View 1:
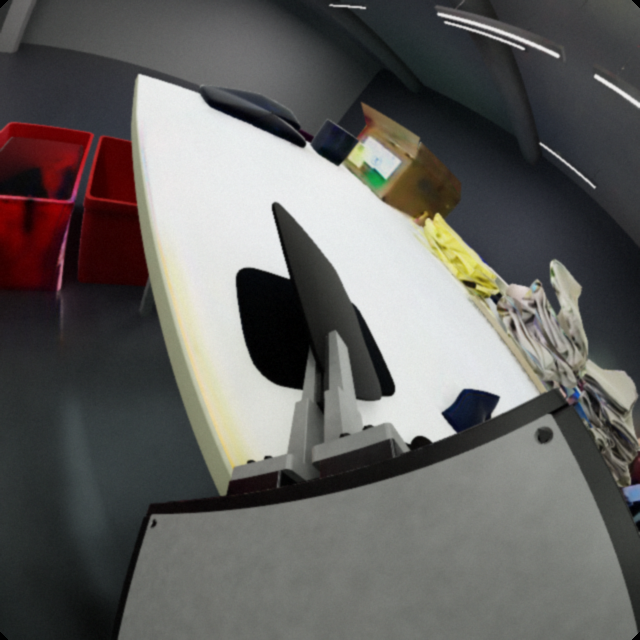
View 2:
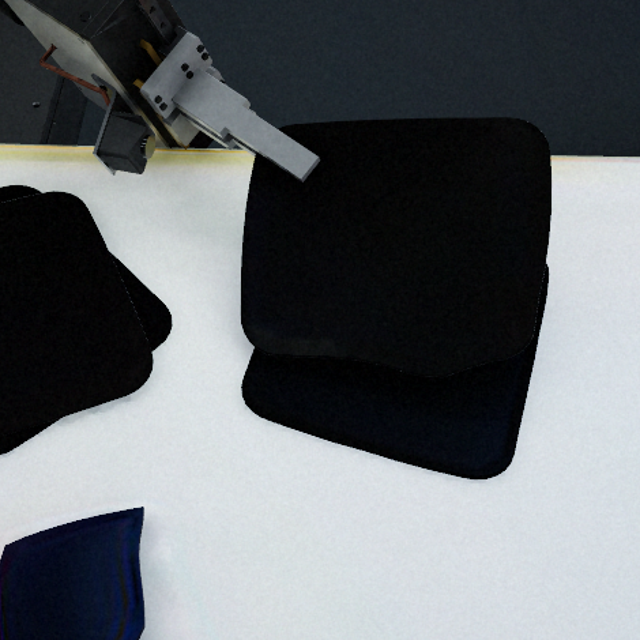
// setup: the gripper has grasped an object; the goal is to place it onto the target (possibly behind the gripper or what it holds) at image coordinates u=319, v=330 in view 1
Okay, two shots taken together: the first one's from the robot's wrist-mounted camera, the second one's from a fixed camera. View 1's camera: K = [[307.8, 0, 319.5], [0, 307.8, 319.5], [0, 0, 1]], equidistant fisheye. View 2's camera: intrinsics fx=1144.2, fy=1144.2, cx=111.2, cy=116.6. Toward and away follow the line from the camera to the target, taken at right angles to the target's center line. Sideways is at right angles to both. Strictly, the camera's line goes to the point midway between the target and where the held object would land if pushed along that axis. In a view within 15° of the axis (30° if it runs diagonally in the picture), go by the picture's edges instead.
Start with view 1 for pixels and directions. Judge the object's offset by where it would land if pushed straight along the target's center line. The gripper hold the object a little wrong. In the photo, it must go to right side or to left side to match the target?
Right side
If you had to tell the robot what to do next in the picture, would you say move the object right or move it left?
I'd say move it right.
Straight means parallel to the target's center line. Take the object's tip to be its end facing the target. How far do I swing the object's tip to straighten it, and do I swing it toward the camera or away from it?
13.4°, away from the camera
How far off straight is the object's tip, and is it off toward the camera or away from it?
13.4°, toward the camera
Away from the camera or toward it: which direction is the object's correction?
Away from the camera.
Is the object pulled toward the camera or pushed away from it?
pulled
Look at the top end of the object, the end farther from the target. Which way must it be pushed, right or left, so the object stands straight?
Left
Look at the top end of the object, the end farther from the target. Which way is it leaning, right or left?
Right
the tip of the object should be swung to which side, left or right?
right
